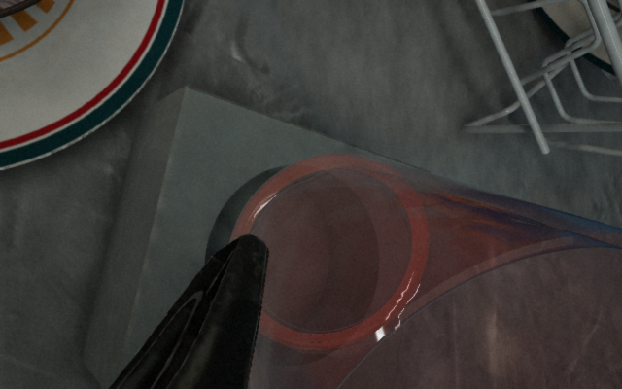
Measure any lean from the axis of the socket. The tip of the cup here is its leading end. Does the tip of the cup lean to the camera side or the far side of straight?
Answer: It leans to the far side, by 11.0°.

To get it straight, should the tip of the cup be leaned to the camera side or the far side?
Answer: Lean it 11.0° to the camera side.

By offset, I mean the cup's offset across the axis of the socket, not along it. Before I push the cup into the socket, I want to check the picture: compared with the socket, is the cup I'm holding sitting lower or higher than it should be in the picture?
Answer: higher

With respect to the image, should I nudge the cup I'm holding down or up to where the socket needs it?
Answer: down

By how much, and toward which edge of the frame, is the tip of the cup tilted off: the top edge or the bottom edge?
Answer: 20.0° toward the top edge

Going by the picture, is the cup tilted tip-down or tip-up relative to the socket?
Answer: tip-up

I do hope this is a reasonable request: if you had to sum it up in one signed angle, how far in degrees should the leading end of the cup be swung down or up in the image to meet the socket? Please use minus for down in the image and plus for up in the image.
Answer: -20.0°

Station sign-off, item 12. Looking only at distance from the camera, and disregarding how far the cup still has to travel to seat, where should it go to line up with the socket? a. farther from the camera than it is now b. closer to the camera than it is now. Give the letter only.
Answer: a

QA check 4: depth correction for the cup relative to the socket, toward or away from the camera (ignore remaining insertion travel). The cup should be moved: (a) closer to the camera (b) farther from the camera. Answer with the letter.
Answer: b

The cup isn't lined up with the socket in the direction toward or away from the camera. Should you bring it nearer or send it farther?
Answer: Farther
